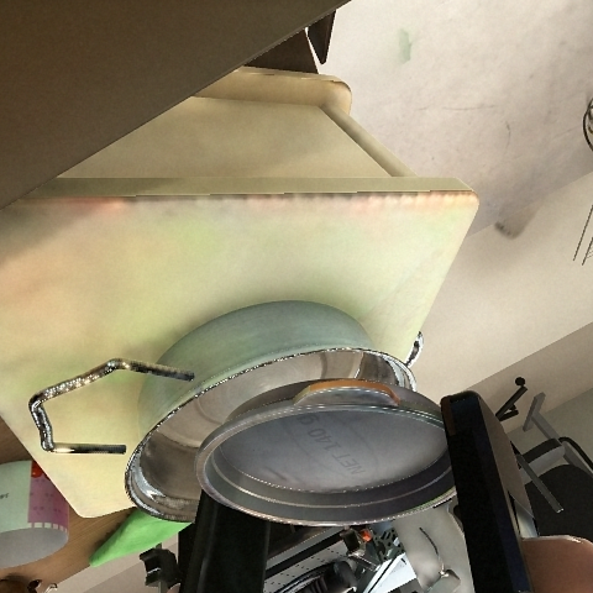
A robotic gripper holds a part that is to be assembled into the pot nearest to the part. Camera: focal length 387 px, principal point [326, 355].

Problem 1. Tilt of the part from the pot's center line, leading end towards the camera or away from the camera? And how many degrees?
Away, 5.0°

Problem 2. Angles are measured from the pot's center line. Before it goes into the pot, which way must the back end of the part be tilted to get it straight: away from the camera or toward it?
The back end must be tilted 5.0° away from the camera.

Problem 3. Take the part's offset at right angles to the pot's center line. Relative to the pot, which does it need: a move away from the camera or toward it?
away

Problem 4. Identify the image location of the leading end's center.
[335, 447]

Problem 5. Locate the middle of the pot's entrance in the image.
[287, 450]

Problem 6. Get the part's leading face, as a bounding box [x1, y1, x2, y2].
[217, 376, 452, 492]

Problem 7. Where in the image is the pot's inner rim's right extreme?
[412, 396]

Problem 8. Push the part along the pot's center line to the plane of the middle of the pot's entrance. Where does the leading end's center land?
[309, 390]

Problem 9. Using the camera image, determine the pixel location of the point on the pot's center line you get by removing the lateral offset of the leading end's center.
[307, 502]
